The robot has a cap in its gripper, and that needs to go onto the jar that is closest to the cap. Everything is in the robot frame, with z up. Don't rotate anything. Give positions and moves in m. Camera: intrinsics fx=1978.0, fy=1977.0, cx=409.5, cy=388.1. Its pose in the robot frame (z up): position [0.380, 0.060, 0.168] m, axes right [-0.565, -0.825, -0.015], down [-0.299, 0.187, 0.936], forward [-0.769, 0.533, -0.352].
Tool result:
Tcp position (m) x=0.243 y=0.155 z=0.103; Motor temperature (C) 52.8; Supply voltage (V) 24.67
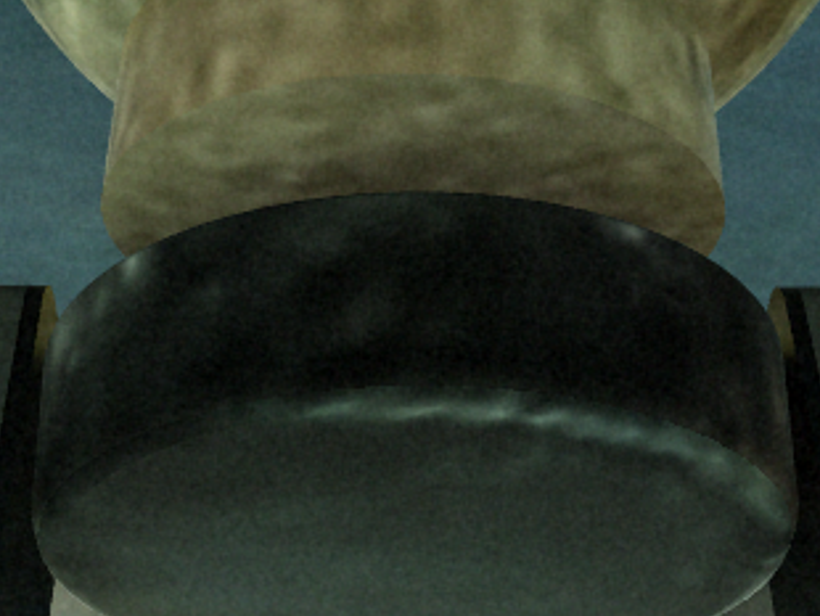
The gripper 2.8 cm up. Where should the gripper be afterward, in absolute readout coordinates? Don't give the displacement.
x=0.243 y=0.155 z=0.131
